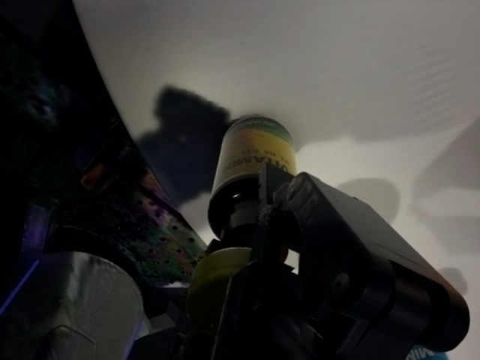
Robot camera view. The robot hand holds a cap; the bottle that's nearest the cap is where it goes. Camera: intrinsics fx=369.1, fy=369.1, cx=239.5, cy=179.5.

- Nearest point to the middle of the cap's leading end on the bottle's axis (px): [252, 292]
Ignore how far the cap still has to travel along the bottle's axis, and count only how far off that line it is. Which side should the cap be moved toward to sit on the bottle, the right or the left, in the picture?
right
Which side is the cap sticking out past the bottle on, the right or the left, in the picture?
left
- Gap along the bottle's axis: 24.8 mm
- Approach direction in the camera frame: [0.06, -0.54, 0.84]
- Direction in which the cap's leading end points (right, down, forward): [0.04, -0.54, 0.84]
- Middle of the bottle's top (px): [253, 250]
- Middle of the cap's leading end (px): [240, 283]
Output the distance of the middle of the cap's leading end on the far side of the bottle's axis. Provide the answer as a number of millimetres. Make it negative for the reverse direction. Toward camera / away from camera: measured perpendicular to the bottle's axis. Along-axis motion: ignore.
-4.9
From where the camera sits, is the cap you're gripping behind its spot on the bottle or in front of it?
In front
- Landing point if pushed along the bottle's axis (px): [243, 241]
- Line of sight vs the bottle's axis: 43 degrees
